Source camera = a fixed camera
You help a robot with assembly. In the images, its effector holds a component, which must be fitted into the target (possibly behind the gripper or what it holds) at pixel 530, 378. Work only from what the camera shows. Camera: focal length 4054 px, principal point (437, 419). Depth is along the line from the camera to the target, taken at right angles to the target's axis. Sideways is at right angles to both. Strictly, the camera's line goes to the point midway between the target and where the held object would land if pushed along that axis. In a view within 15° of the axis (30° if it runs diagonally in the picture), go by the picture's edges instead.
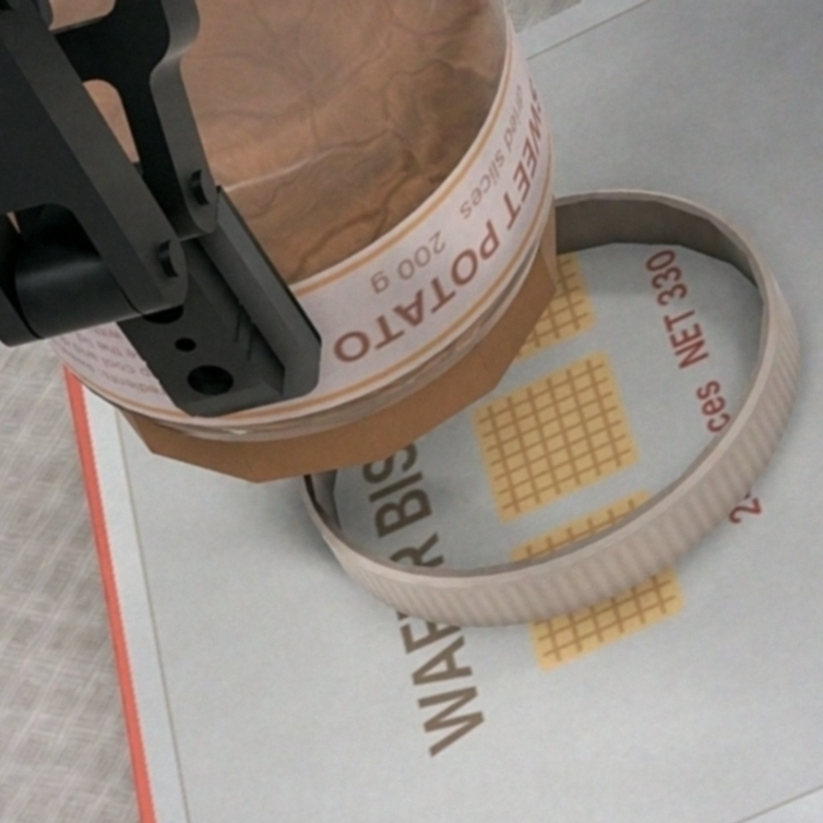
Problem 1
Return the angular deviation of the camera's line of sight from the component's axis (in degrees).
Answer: 45 degrees

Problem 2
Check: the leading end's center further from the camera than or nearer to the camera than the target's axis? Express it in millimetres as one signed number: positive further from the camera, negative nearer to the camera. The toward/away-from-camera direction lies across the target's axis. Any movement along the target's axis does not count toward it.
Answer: 10.3

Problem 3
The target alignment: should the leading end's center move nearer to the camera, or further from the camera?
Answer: nearer

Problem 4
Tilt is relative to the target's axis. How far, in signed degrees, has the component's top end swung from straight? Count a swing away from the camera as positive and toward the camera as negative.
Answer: -7°

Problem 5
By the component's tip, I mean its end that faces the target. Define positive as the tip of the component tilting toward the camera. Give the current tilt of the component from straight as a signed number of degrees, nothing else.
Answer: -7

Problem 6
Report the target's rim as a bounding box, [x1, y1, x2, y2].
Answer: [308, 198, 761, 569]

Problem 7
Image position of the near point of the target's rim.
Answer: (620, 521)

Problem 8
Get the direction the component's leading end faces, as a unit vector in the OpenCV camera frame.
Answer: [0.27, 0.62, 0.73]

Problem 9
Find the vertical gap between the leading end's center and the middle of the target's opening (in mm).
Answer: 28.3 mm

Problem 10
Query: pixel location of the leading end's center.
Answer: (324, 288)

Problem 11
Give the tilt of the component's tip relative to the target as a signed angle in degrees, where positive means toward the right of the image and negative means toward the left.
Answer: -5°

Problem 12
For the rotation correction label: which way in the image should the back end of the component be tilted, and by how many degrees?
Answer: Left, 5°

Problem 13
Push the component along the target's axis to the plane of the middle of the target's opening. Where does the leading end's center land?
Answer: (398, 407)

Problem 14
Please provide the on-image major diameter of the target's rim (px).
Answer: 492 px

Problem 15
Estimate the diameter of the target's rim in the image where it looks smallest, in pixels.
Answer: 319 px
